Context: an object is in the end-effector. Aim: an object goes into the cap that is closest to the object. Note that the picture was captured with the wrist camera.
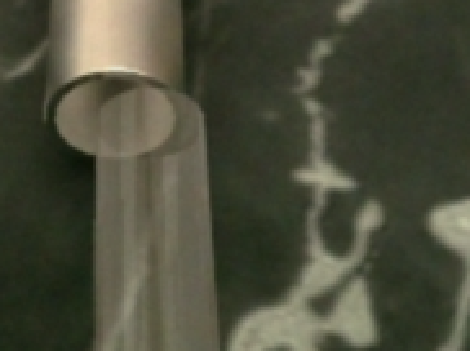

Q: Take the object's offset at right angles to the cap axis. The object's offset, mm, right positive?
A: 3.4 mm
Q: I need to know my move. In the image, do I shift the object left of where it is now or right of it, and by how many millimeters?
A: Left of it, 3.4 mm
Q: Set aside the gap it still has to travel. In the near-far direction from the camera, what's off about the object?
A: It's too near the camera.
